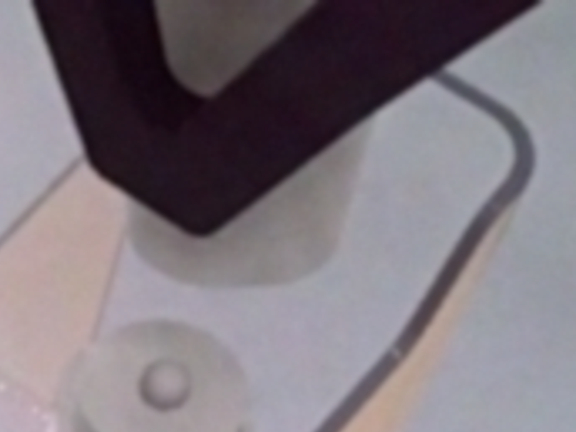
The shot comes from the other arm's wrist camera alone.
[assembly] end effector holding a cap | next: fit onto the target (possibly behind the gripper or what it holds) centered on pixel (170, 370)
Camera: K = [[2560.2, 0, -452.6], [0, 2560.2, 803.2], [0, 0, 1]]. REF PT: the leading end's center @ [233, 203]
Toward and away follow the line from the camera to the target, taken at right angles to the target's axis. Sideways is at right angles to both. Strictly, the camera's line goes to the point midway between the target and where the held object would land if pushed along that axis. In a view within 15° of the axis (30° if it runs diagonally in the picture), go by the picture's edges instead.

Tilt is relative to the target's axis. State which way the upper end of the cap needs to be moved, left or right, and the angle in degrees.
Right, 6 degrees
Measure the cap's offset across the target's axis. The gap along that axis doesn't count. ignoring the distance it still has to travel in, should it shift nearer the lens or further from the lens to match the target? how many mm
nearer the lens, 7 mm
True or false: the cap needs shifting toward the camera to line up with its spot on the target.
True
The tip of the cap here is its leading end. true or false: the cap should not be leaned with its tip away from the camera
false
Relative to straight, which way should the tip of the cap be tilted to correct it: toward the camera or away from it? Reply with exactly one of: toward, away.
away
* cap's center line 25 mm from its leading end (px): [266, 25]
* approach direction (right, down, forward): [0.03, 0.40, 0.91]
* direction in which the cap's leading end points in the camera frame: [0.11, 0.48, 0.87]
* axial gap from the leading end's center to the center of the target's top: 22 mm
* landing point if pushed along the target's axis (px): [192, 322]
